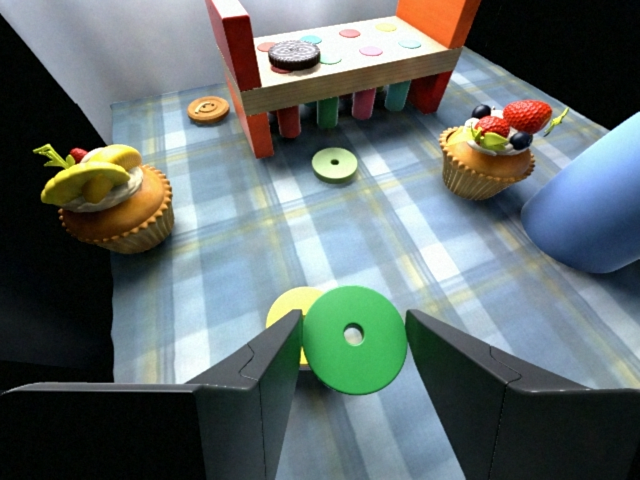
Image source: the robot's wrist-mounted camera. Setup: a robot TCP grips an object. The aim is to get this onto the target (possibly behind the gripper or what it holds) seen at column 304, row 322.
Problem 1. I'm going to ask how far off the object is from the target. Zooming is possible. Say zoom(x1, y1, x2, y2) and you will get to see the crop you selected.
zoom(210, 210, 480, 480)
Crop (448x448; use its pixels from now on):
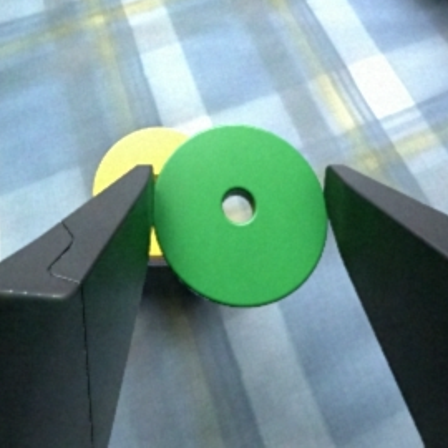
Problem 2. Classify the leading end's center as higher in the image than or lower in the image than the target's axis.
Lower
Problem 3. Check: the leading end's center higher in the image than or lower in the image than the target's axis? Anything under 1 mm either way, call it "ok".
Lower
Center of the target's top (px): (156,186)
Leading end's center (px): (236,212)
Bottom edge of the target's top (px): (154,257)
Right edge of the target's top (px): (220,187)
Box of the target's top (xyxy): [92, 127, 220, 256]
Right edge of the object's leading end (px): (319,211)
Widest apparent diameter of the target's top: 131 px
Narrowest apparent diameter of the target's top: 125 px
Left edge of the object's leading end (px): (153,212)
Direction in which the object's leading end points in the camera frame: [0.02, 0.54, 0.84]
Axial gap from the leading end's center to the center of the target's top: 31 mm
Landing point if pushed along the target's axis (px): (225,234)
